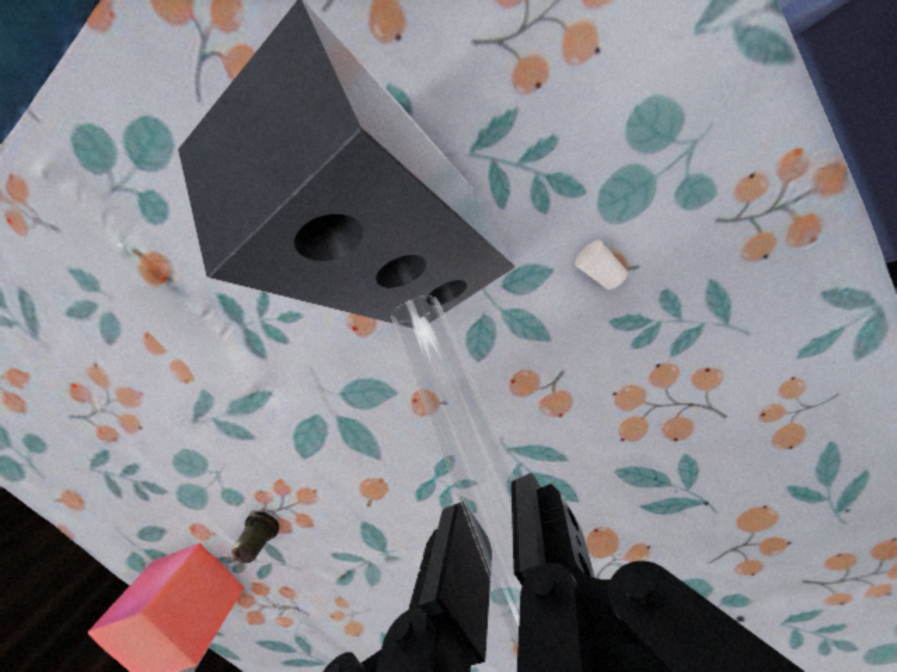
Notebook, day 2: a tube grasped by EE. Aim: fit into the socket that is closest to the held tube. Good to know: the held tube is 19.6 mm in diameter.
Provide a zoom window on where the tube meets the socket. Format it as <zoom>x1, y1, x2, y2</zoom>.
<zoom>280, 210, 630, 560</zoom>
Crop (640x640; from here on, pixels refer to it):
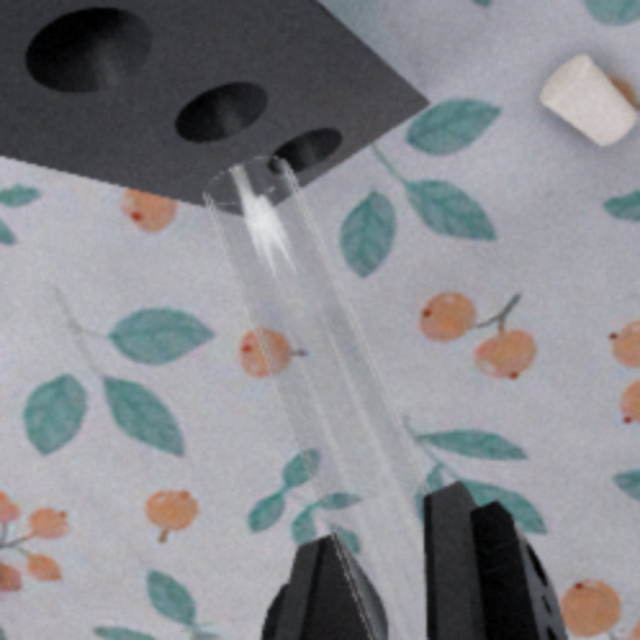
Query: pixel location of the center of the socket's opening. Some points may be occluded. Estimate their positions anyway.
(222, 113)
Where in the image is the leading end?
(247, 181)
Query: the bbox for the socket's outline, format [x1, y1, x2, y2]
[175, 82, 267, 142]
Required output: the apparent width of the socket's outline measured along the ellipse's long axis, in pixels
98
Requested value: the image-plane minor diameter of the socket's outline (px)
51
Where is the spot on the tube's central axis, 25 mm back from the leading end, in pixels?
(288, 284)
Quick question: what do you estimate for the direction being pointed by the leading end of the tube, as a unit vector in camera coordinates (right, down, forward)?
[-0.37, -0.87, 0.33]
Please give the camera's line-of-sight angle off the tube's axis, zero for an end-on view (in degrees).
64.8
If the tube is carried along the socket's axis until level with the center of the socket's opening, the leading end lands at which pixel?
(225, 131)
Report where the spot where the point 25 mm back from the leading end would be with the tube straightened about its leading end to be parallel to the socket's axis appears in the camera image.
(291, 283)
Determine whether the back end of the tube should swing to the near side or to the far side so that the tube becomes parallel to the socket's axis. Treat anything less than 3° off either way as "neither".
neither
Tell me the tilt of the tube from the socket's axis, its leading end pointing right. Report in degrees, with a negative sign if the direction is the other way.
1.3
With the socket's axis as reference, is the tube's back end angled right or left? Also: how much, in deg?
1.3° left
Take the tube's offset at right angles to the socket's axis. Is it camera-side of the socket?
No.
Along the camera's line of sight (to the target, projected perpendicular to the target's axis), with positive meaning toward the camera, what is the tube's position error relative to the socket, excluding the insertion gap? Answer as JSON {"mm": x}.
{"mm": -7.6}
